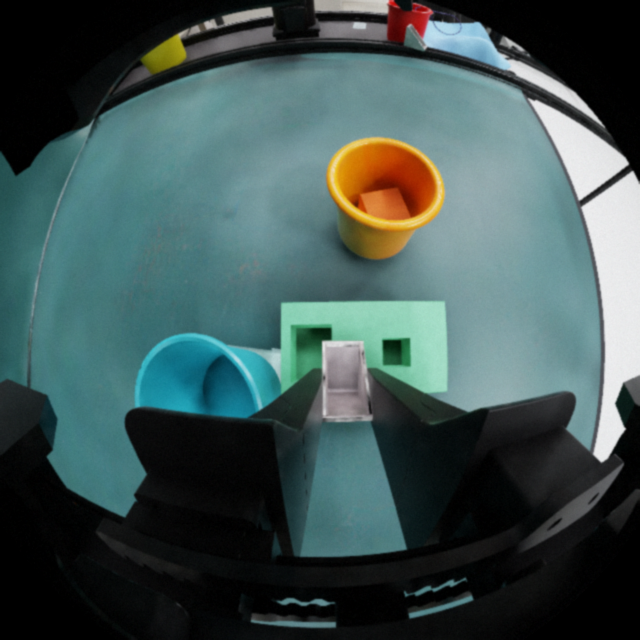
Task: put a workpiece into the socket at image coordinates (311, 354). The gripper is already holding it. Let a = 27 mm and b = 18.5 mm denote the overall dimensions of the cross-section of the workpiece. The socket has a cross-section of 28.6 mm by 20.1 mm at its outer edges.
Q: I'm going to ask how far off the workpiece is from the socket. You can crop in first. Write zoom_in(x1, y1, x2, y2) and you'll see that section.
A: zoom_in(270, 270, 420, 420)
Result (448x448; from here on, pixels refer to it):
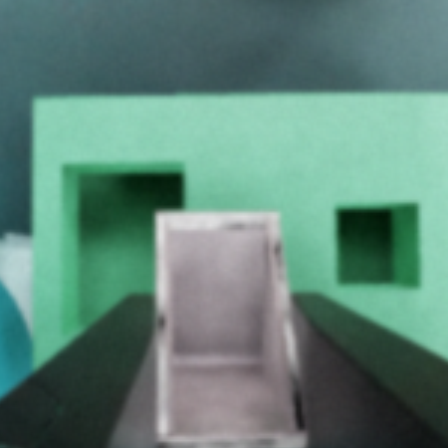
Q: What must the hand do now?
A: Swing the workpiece's back end 3.0° left and 9.4° toward the top of the picture, pivoting on its leading end. Move the workpiece 15 mm left and 7 mm toward the top of the picture. Then guide it straight in.
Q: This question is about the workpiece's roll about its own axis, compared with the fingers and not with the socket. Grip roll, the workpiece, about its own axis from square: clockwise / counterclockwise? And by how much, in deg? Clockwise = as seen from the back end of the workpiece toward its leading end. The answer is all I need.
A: counterclockwise, 0.3°
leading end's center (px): [215, 295]
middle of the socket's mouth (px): [122, 251]
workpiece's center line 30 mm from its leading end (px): [234, 352]
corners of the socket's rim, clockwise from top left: [61, 163], [184, 162], [185, 339], [61, 338]
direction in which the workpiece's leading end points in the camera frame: [0.01, -0.04, 1.00]
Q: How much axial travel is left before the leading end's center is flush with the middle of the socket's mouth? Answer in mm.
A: Can't tell exactly from nearly end-on: roughly 0 to 9 mm. A side view would help.
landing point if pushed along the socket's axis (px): [215, 293]
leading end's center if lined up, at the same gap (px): [120, 251]
